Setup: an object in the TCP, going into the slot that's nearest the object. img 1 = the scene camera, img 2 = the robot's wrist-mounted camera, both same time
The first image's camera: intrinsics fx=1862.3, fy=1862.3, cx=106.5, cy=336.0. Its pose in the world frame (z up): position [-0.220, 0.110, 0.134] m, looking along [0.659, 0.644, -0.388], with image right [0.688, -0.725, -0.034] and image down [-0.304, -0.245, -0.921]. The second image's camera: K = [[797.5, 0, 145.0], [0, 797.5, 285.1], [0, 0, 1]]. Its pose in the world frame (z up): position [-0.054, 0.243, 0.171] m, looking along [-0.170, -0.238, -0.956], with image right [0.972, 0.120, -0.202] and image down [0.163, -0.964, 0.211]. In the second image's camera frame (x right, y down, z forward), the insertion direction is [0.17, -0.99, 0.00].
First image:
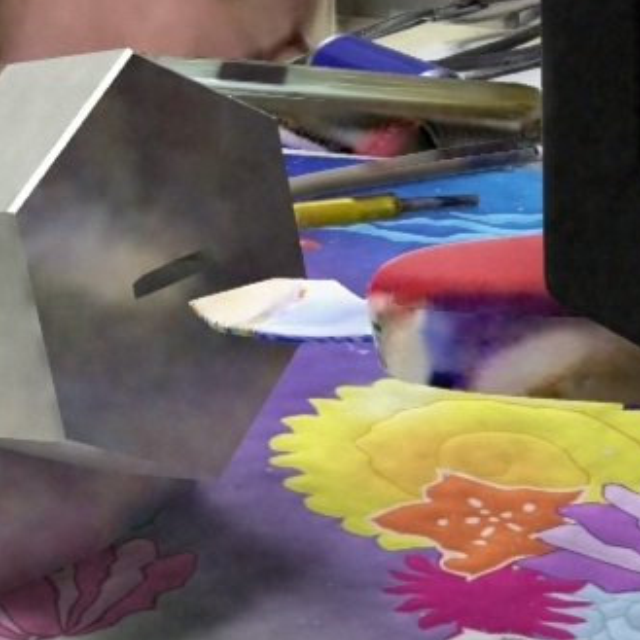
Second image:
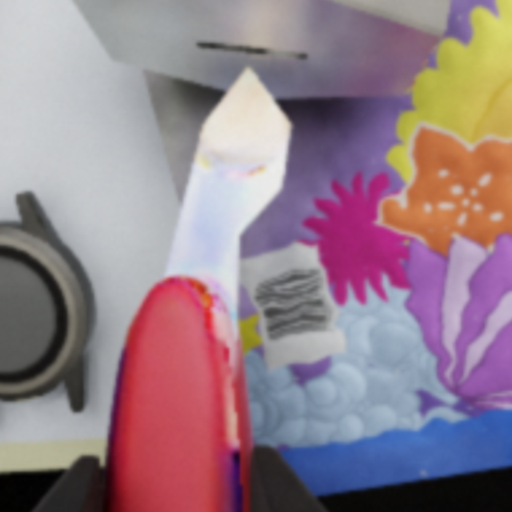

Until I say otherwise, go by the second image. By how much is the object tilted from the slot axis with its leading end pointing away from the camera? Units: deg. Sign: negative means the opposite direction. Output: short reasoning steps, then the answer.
If it were straight, the object would be seen about 74° from end-on
It's seen about 74° from end-on
Its rear end leans 74 - 74 = 0°
=> 0
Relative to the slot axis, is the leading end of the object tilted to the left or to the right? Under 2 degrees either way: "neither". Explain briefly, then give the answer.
Leading end at (249, 67)
50 mm back along its center line: (218, 409)
If it were straight, that would be at (192, 406)
The difference has a component of 25.9 px to the right
At about 6.9 px/mm, that's 25.9 / 6.9 = 3.8 mm
Its rear end leans asin(3.8 / 50) = 4° that way, so its leading end points to the left
=> left
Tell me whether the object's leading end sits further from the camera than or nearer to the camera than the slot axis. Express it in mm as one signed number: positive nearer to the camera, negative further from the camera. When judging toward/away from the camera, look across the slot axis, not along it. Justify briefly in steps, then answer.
The second image: leading end at (249, 67), slot at (251, 50)
The first image: leading end at (190, 304), slot at (177, 270)
Let g be the gap along the axis, d the offset away from the second image's camera, and s the offset to the right in the second image
s ≈ 0.2 mm
In the second image it looks 2.4 mm out along the axis: 0.95 g + 0.3 d = 2.4
In the first image it looks 4.1 mm across the axis (down is positive): 0.98 d - 0.18 s = 4.1
Solving: g = 1.2 mm, d = 4.2 mm
=> -4.2
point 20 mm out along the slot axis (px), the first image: (305, 268)
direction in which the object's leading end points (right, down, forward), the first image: [-0.75, -0.01, 0.66]
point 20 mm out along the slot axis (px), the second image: (227, 190)
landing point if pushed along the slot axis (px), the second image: (250, 59)
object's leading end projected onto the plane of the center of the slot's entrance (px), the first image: (183, 304)
